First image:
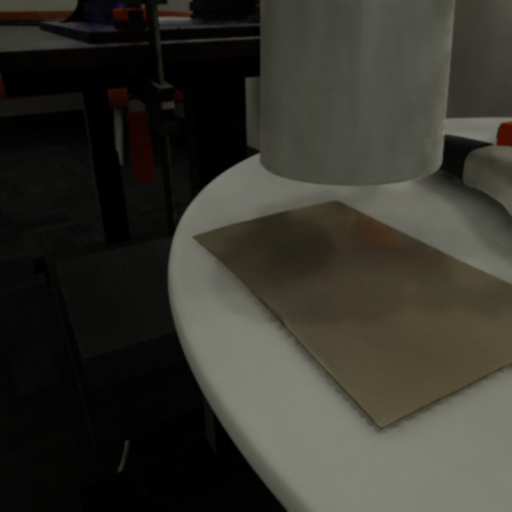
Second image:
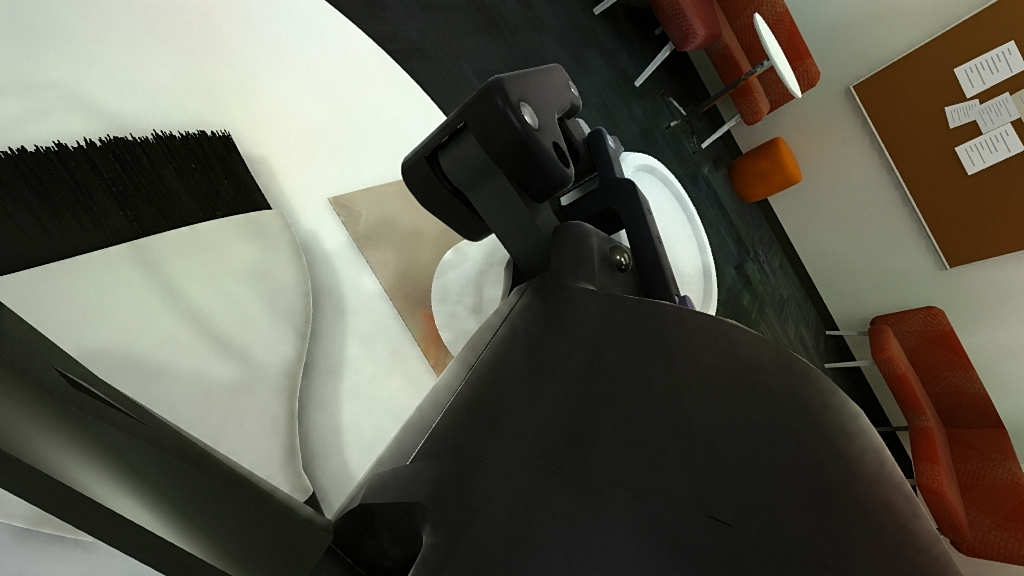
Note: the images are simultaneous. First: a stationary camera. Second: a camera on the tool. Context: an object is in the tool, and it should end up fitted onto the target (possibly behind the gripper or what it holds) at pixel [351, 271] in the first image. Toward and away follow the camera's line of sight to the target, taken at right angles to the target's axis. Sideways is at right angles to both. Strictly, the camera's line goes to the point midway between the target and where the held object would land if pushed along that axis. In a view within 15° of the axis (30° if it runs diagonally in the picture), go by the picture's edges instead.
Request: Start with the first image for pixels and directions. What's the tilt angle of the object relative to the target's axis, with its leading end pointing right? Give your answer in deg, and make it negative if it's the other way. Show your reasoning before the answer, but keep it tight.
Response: Leading end at (347, 162)
50 mm back along its center line: (352, 58)
If it were straight, that would be at (355, 58)
The difference has a component of 3.2 px left
At about 2.14 px/mm, that's 3.2 / 2.14 = 1.5 mm
Its rear end leans asin(1.5 / 50) = 2° that way, so its leading end points right
So: 2

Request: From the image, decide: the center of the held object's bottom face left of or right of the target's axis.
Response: Left

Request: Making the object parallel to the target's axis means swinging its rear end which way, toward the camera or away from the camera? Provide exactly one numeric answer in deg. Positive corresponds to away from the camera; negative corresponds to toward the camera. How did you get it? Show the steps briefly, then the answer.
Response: If it were straight, the object would be seen about 74° from end-on
It's seen about 76° from end-on
Its rear end leans 76 - 74 = 2° away from the camera, so its leading end points toward the camera
So: -2

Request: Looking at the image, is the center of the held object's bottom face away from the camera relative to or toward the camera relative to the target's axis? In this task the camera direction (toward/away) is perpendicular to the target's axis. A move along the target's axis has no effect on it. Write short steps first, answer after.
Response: The first image: leading end at (347, 162), target at (351, 271)
The second image: leading end at (494, 306), target at (456, 274)
Let g be the gap along the axis, d the offset away from the first image's camera, and s the offset to the right in the first image
s ≈ -6.5 mm
In the first image it looks 56.2 mm out along the axis: 0.88 g + 0.48 d + 0.01 s = 56.2
In the second image it looks 8.4 mm out along the axis: 0.6 g - 0.58 d - 0.56 s = 8.4
Solving: g = 43.7 mm, d = 37.0 mm
So: Away
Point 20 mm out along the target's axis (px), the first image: (355, 234)
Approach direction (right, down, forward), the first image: [0.01, 0.89, 0.46]
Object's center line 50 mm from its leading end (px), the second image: (548, 286)
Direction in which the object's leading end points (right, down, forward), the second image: [-0.63, 0.26, 0.73]
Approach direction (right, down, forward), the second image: [-0.61, 0.31, 0.73]
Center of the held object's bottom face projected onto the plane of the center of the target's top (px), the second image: (459, 322)
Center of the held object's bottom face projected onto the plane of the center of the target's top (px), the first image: (341, 238)

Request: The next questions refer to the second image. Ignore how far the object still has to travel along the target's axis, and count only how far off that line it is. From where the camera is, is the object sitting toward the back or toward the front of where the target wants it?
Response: front
